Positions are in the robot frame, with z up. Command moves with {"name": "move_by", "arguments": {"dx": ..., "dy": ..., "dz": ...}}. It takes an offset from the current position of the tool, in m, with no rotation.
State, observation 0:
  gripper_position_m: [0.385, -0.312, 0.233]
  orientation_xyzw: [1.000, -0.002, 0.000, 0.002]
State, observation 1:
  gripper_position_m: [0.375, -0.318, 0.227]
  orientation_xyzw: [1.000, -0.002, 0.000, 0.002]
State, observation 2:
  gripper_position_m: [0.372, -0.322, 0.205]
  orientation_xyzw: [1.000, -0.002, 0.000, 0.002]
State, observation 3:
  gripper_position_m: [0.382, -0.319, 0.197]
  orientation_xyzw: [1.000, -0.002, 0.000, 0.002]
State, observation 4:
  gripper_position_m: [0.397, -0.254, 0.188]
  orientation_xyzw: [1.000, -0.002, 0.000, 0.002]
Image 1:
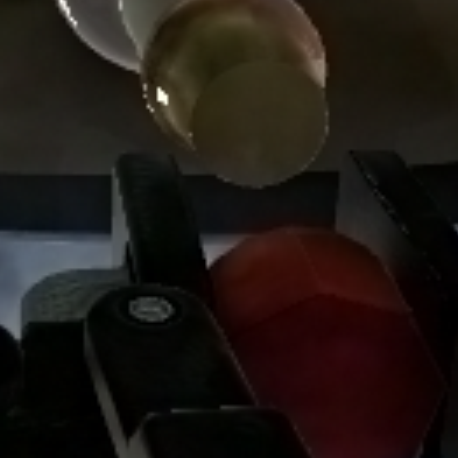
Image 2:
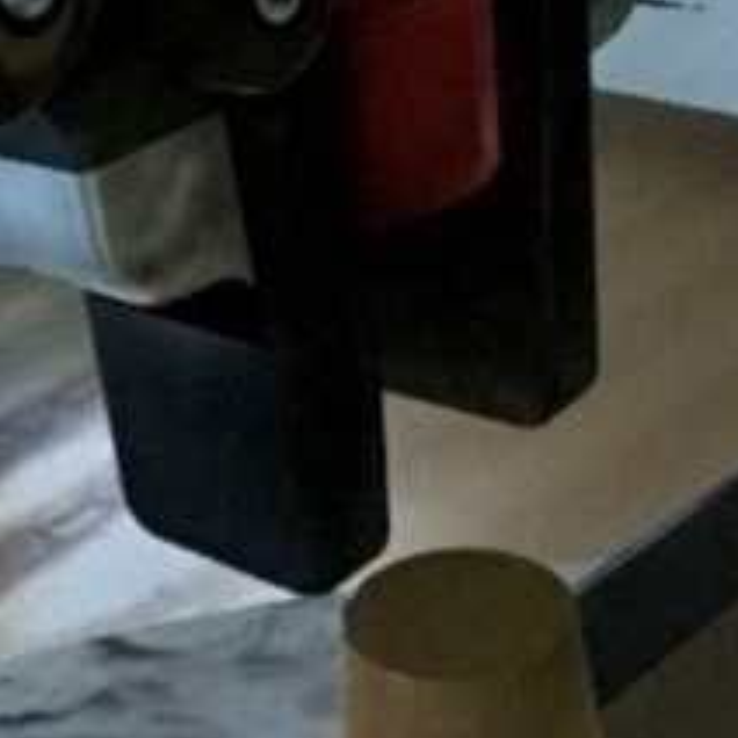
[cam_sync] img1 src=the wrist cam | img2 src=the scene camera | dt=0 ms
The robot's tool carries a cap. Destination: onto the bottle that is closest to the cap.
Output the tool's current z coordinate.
0.188 m
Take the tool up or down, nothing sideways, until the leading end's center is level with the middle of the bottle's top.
{"name": "move_by", "arguments": {"dx": 0.000, "dy": 0.000, "dz": -0.034}}
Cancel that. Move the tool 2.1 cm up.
{"name": "move_by", "arguments": {"dx": 0.000, "dy": 0.000, "dz": 0.021}}
